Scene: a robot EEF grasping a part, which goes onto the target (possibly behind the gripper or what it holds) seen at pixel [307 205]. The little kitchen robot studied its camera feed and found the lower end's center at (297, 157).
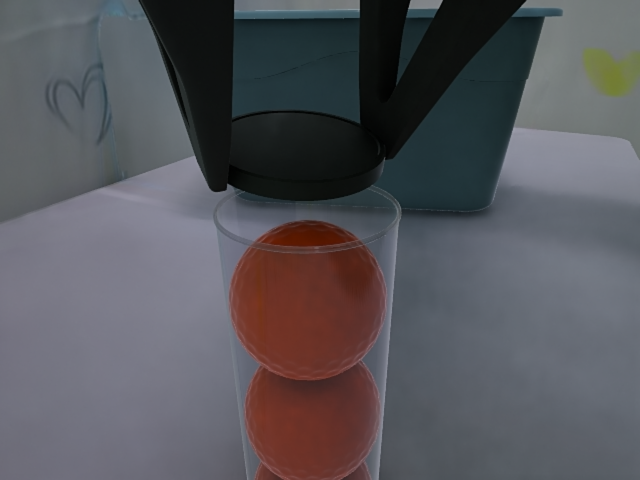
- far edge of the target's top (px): (306, 175)
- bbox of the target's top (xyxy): [212, 175, 401, 248]
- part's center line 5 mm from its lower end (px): (297, 139)
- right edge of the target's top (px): (400, 202)
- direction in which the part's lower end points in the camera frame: [-0.07, 0.81, 0.58]
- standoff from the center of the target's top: 7.7 mm
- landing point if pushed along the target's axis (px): (297, 184)
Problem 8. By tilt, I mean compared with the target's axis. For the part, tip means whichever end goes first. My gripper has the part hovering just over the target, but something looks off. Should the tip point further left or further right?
Further right.
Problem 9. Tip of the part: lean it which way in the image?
Right
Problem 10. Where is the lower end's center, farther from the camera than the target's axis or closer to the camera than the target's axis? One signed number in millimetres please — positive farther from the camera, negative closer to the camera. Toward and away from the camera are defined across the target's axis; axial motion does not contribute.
16.0
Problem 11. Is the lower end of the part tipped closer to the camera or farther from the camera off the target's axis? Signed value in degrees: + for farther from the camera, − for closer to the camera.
9
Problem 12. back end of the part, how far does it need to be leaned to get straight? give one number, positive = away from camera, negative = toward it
+9°
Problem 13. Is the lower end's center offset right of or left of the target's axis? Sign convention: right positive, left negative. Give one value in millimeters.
-2.4
